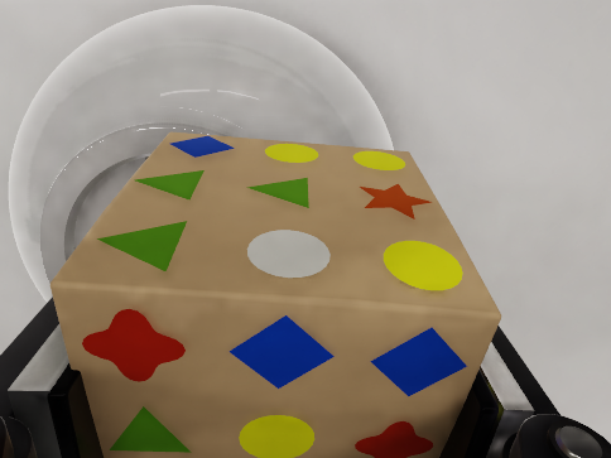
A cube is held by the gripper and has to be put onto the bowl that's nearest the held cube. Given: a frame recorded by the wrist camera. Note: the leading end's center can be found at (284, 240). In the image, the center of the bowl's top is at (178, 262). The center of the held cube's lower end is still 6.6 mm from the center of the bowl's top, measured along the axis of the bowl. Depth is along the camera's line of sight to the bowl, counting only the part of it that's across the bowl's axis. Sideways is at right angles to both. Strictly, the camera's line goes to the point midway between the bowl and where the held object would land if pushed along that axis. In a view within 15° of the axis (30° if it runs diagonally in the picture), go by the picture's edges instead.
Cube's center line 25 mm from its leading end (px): (282, 305)
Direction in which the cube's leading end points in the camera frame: [-0.06, -0.52, 0.85]
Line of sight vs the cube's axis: 32°
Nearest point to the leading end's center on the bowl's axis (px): (171, 272)
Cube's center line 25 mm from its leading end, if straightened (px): (279, 283)
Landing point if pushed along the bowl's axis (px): (285, 232)
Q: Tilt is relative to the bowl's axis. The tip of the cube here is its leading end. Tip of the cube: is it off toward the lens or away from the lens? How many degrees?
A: Toward the lens, 10°
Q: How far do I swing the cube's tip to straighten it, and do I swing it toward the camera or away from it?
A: 10°, away from the camera
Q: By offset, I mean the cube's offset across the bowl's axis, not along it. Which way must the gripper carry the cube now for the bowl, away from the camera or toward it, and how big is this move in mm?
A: Away from the camera, 20.4 mm.
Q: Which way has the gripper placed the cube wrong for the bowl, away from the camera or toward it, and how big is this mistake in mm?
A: Toward the camera, 20.4 mm.
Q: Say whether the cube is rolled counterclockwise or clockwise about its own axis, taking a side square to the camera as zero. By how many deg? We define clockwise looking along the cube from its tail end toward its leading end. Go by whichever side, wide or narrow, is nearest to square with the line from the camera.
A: 2° clockwise
